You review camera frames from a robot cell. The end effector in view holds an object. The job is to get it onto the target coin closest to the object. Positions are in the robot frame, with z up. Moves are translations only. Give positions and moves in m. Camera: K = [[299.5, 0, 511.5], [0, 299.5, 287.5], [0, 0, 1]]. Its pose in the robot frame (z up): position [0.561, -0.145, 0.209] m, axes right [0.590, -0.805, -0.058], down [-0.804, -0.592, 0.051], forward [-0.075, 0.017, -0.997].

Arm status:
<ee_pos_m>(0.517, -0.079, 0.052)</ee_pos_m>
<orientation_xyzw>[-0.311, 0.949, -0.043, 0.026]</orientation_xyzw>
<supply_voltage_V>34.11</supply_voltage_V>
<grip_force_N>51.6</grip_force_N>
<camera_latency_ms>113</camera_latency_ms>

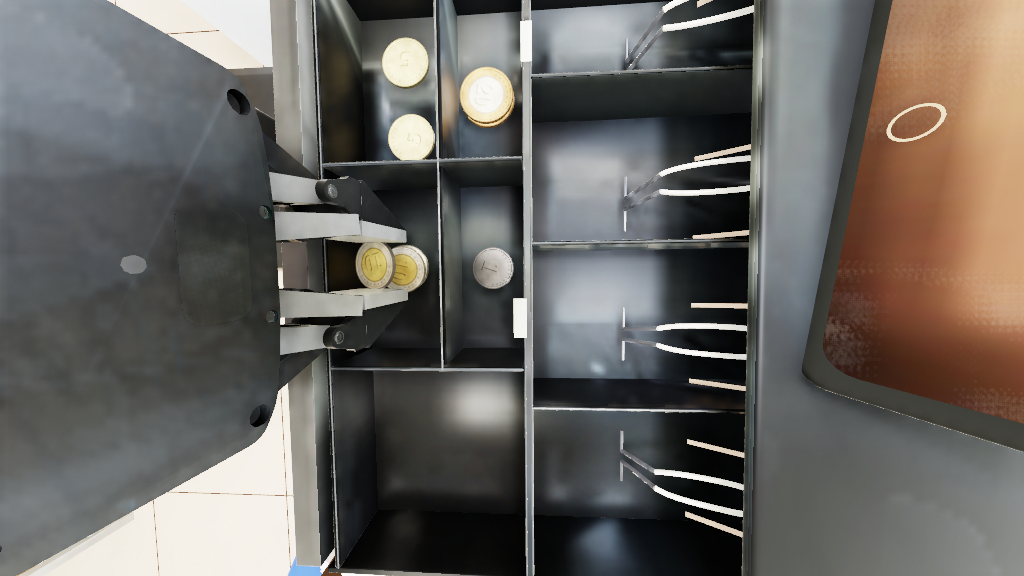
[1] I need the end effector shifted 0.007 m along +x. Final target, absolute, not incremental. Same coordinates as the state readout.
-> (0.524, -0.079, 0.052)
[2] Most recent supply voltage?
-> 34.11 V
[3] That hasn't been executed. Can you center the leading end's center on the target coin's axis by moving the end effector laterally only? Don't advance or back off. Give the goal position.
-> (0.520, -0.088, 0.052)
